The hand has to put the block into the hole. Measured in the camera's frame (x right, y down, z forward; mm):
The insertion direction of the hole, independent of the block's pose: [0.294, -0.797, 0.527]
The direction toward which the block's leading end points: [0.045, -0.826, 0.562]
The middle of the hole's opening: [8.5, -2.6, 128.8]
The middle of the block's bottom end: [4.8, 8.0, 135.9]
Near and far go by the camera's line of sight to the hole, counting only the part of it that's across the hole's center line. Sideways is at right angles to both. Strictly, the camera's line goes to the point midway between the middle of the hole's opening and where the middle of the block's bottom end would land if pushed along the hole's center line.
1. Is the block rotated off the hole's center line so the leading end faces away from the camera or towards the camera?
away

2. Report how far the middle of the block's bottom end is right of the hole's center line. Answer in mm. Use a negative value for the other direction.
-0.5

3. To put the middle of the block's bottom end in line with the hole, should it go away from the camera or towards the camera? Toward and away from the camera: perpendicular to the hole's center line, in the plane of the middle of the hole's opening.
towards

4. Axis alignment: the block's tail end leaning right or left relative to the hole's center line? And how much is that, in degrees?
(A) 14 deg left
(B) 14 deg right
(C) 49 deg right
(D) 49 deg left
B
